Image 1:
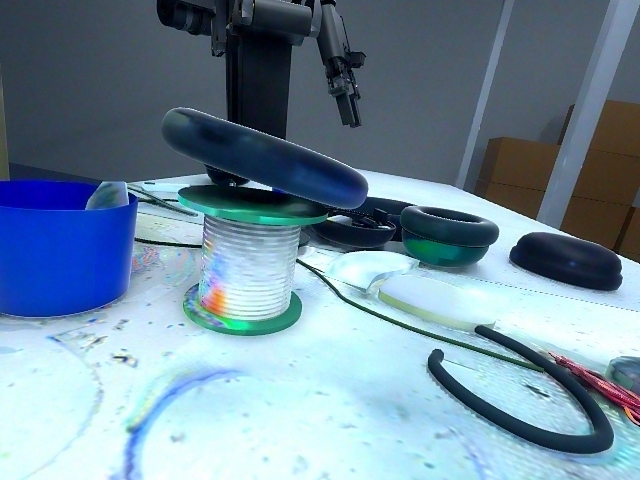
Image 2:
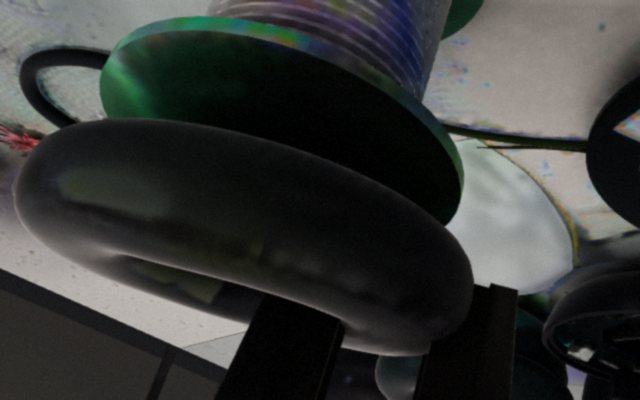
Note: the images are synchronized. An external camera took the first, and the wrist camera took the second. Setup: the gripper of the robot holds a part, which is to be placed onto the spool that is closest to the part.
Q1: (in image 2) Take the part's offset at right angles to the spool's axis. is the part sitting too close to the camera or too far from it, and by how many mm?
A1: too far from the camera, 2.9 mm

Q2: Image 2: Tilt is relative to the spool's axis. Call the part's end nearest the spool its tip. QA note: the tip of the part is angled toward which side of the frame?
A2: Left

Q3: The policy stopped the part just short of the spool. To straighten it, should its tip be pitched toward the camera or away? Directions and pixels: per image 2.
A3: Its tip should be pitched away from the camera.

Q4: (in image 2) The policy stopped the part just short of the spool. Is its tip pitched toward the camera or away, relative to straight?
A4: Its tip is pitched toward the camera.
